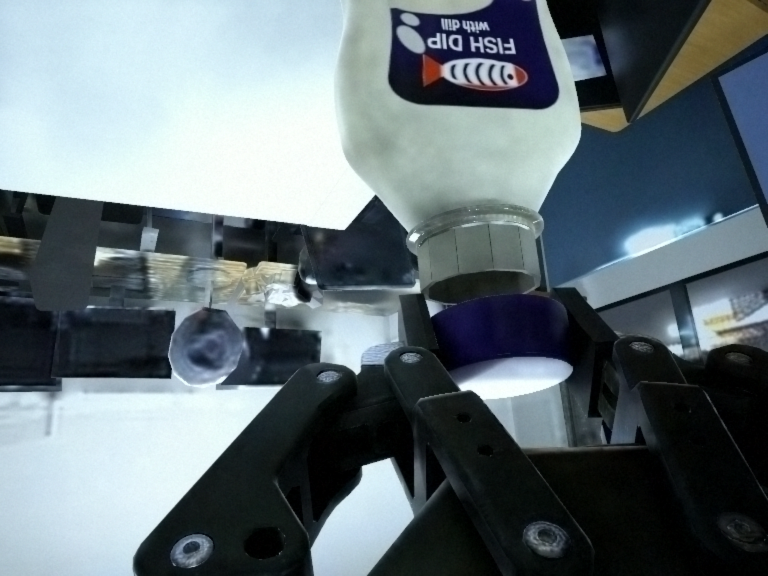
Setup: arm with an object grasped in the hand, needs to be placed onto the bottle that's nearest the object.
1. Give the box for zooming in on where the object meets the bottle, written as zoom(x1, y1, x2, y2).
zoom(360, 220, 600, 460)
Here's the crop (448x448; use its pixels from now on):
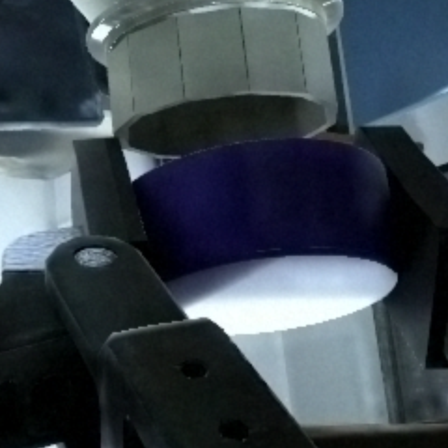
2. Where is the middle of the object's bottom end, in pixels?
(247, 193)
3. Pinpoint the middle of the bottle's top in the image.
(225, 128)
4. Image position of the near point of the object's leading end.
(241, 137)
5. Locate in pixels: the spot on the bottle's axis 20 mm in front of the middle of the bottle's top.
(239, 254)
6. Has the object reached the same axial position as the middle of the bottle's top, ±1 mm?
no
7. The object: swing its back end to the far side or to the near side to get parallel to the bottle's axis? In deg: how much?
9 degrees to the far side
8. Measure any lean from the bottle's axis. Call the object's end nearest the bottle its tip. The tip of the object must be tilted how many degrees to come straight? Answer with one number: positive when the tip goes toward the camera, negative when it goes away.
+9°
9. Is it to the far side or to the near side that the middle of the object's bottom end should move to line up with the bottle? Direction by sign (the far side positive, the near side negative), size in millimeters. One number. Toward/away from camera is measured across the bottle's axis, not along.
0.7
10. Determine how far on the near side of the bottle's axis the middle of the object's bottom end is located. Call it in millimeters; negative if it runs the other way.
0.7
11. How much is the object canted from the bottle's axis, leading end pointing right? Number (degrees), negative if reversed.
-1
